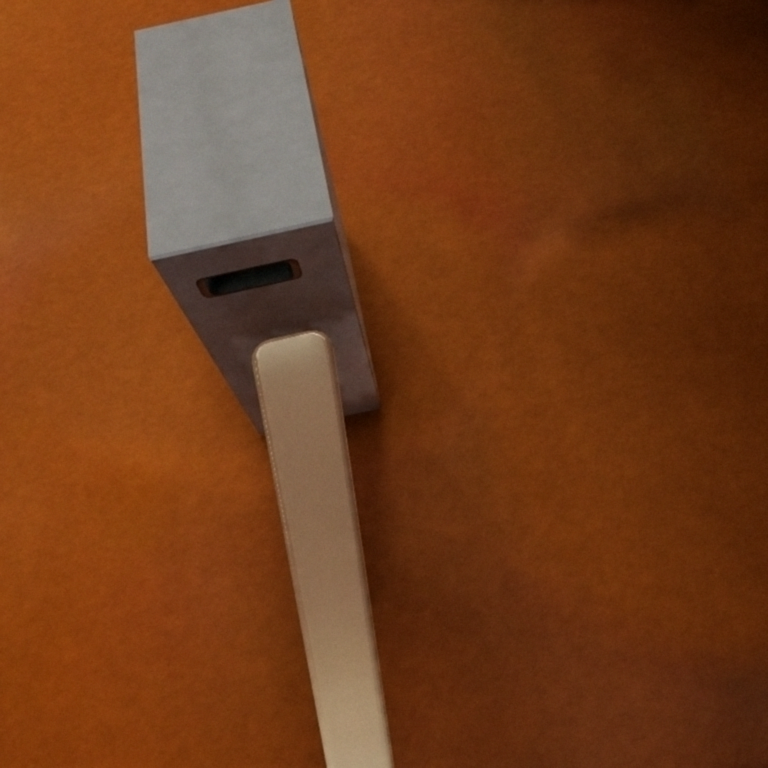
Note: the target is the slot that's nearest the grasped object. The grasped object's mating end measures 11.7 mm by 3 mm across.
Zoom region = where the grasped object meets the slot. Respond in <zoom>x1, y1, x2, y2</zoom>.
<zoom>70, 200, 500, 630</zoom>
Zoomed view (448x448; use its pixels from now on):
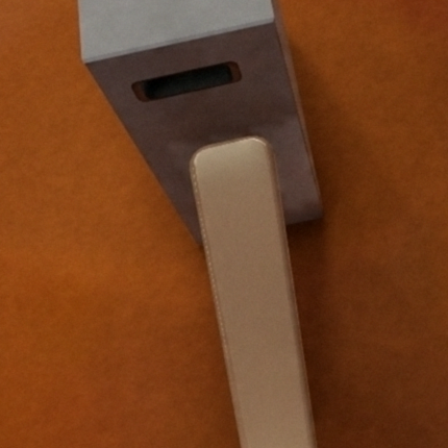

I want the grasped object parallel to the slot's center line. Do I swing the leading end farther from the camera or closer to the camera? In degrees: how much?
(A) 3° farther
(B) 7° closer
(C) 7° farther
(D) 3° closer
D

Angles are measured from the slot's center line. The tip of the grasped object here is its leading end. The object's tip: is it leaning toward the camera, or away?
away

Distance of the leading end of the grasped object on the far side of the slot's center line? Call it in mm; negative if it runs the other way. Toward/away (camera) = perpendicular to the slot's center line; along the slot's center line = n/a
0.2

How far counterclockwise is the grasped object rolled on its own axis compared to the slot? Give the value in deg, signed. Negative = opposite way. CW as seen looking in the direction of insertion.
-1

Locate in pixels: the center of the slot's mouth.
(187, 82)

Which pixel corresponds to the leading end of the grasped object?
(229, 144)

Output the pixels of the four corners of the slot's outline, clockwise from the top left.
(138, 83), (228, 63), (234, 81), (147, 100)

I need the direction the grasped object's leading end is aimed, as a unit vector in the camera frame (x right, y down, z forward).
[-0.19, -0.84, 0.50]

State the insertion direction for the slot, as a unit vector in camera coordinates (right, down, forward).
[-0.18, -0.87, 0.46]

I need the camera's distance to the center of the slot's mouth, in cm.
12.4 cm

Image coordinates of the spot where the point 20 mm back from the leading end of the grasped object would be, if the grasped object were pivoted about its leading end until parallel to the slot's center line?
(249, 275)

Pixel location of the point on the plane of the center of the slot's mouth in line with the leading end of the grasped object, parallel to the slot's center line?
(219, 79)
